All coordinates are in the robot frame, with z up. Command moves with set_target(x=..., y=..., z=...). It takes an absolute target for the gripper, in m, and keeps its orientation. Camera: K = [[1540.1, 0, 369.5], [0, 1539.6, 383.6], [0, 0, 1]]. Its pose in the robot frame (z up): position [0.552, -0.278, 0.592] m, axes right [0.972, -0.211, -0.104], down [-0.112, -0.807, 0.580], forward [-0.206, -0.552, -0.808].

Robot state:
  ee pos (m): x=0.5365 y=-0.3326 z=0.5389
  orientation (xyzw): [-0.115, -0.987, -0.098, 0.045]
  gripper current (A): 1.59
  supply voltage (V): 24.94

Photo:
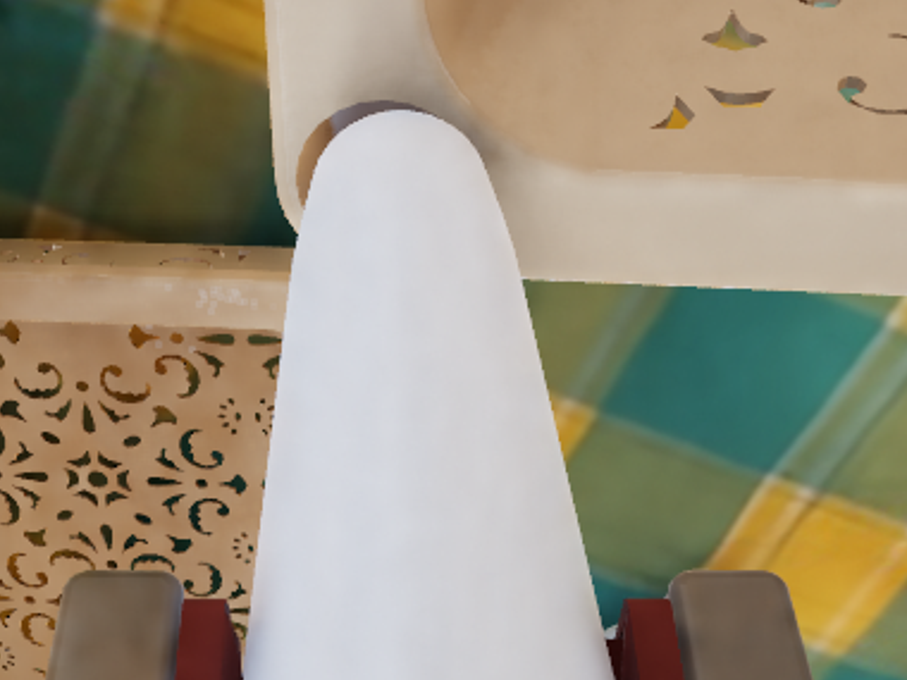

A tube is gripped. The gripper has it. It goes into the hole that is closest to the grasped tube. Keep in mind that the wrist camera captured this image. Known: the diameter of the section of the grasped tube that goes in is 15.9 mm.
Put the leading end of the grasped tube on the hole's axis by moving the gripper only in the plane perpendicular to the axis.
set_target(x=0.5344, y=-0.3345, z=0.5389)
